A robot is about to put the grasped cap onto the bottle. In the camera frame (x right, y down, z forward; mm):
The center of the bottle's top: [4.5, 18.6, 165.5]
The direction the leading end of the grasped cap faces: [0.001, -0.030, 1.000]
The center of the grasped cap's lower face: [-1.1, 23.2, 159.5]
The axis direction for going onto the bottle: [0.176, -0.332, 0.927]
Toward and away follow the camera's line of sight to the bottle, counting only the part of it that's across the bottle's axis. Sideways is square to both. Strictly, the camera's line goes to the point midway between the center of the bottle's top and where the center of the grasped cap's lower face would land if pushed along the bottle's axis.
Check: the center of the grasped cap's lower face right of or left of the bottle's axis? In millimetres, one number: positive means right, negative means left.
-3.3
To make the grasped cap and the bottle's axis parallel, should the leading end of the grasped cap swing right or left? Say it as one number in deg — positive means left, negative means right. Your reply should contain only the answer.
-4
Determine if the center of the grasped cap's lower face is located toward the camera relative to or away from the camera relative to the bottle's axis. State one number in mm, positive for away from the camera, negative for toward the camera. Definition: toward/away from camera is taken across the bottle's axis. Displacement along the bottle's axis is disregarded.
3.5
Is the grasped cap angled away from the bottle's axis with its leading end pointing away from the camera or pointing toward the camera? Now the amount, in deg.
Away, 20°
